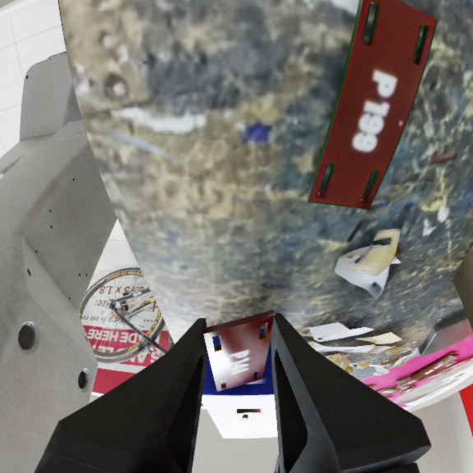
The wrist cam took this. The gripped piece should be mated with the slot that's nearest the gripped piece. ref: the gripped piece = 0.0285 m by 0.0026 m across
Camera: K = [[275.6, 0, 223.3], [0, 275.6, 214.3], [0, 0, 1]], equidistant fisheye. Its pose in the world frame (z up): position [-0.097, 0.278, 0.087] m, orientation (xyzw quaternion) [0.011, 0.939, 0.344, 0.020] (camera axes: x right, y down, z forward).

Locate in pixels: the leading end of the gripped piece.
[239, 383]
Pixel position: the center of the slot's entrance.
[243, 381]
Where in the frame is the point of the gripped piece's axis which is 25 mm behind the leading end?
[239, 370]
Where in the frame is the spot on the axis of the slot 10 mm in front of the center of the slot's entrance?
[244, 377]
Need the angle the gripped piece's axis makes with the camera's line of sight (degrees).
17
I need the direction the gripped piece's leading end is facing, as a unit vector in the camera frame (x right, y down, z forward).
[0.04, 0.79, 0.61]
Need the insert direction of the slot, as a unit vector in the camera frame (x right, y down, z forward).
[0.03, 0.76, 0.65]
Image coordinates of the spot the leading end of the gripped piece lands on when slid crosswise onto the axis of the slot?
[243, 380]
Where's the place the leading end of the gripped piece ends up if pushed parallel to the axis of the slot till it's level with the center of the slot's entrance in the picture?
[239, 384]
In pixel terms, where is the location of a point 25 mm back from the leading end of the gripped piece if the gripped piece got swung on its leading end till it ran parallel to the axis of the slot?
[239, 372]
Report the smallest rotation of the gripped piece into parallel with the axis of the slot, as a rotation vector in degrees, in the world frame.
[-3, 0, -1]
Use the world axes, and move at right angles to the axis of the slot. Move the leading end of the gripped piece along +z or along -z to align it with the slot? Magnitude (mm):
2.2 mm -z
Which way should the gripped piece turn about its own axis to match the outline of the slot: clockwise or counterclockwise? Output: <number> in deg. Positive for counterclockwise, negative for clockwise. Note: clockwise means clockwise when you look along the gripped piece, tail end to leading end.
-17
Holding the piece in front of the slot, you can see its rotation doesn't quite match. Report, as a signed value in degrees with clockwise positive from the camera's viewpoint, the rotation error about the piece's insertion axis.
-17 degrees
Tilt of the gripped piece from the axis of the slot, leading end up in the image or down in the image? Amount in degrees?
3° down
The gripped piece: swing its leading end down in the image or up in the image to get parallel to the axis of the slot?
up
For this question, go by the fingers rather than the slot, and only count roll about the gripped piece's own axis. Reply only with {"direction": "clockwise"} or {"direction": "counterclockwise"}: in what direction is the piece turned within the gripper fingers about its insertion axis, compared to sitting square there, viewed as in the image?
{"direction": "counterclockwise"}
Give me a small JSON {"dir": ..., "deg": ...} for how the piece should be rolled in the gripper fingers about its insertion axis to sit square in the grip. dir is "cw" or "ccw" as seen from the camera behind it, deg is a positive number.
{"dir": "cw", "deg": 18}
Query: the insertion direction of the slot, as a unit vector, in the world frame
[0.00, 1.00, 0.00]
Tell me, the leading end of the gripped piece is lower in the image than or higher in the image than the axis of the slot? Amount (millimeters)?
2.1 mm lower
